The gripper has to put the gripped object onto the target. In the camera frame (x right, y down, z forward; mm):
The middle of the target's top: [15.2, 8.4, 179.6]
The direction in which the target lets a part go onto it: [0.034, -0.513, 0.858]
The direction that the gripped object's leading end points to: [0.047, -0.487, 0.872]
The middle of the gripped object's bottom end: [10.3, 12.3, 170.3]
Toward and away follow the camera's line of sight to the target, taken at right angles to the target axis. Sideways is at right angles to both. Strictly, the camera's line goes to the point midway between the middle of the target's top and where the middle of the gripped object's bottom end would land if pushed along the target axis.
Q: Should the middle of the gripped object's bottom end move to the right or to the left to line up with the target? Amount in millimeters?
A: right, 4 mm

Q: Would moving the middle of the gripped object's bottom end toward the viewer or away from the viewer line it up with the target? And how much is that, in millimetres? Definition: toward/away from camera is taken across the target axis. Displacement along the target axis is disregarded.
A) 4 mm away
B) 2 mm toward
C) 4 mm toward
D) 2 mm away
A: D

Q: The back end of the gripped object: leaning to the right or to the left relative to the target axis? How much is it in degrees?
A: left, 1 degree

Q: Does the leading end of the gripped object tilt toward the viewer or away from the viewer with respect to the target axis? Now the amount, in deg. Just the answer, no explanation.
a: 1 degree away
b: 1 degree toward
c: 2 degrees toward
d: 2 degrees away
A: d
